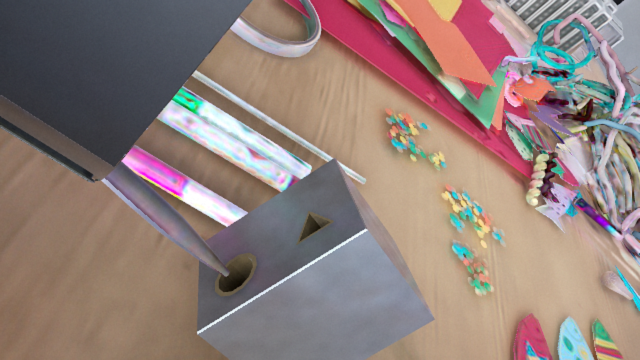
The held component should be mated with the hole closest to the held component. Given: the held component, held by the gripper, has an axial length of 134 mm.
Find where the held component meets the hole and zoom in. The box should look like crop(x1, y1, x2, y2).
crop(150, 190, 270, 310)
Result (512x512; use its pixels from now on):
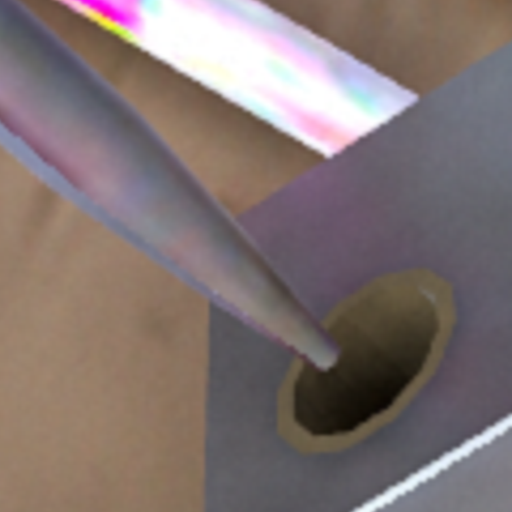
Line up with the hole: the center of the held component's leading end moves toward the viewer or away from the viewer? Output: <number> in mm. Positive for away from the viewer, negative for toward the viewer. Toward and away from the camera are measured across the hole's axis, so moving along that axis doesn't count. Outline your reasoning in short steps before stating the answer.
Leading end at (328, 357), hole at (364, 358)
Gap along the axis ≈ 0.8 mm
Pushed straight in, it lands at (336, 365)
Its miss has a component of 16.4 px away from the viewer
Scale that way ≈ 8.33 px/mm
Offset = 16.4 / 8.33 = 2.0 mm
Answer: -2.0
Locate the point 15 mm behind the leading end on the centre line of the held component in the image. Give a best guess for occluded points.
(175, 220)
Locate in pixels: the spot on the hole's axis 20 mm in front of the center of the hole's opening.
(162, 167)
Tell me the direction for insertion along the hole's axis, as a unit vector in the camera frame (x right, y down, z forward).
[0.52, 0.68, 0.53]
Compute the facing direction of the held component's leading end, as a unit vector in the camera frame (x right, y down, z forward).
[0.53, 0.67, 0.52]
